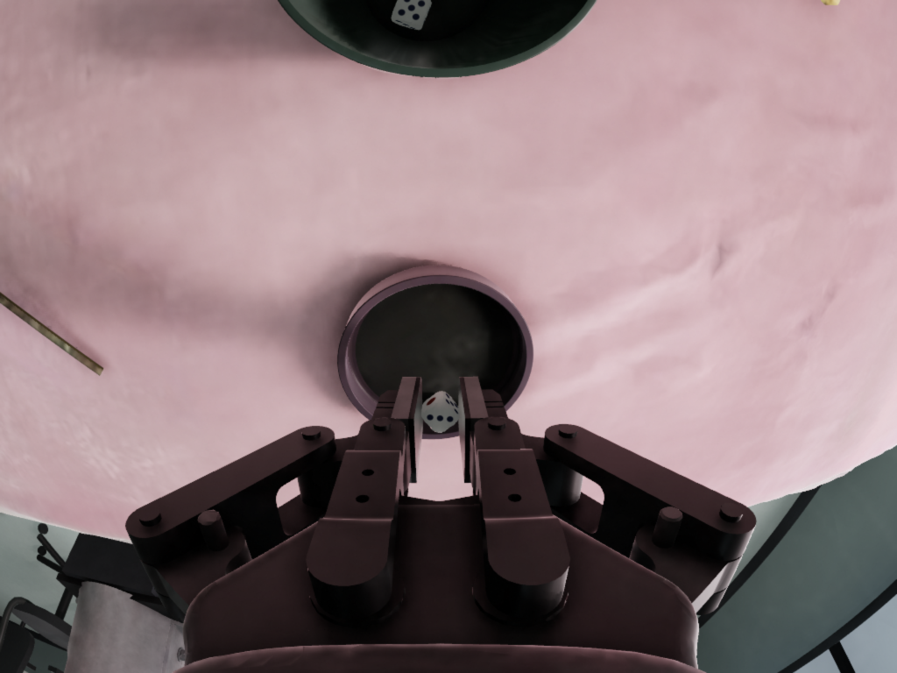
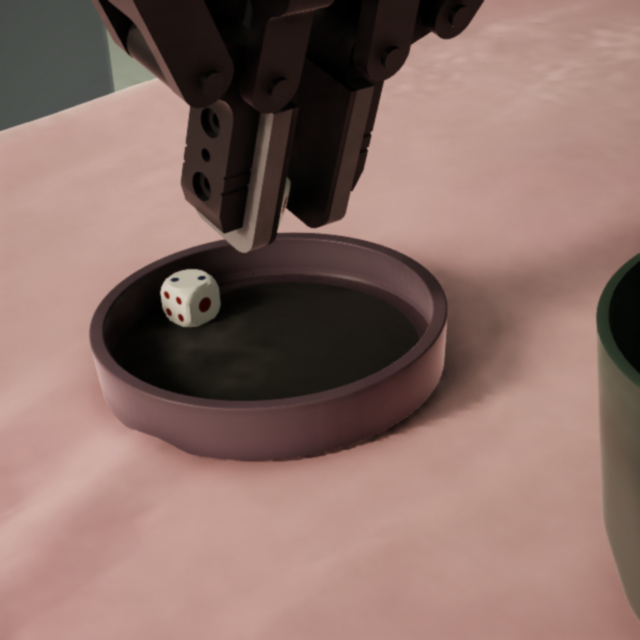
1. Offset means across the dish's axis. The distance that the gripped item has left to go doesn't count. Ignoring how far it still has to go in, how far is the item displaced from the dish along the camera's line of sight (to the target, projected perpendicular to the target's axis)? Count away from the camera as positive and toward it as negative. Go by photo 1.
+0.8 mm

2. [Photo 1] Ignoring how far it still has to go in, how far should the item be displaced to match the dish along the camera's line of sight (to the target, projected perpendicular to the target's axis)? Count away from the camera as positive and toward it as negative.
-0.8 mm

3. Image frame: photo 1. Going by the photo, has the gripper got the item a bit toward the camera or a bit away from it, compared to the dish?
A bit away from the camera, 0.8 mm.

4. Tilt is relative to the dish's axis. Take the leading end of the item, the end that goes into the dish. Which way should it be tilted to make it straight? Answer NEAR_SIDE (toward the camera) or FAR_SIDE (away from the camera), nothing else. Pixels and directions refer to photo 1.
NEAR_SIDE

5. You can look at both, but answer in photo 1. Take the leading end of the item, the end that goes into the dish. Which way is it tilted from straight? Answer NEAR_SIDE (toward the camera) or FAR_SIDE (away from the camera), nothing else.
FAR_SIDE

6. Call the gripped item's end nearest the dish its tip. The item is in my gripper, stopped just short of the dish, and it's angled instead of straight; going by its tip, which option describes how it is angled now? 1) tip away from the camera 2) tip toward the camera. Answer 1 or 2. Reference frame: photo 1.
1

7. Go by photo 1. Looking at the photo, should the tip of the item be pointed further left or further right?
It should be pointed further left.

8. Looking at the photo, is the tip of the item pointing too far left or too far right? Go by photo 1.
It's pointing too far right.

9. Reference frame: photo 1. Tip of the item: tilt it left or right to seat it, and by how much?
Left by 3.9°
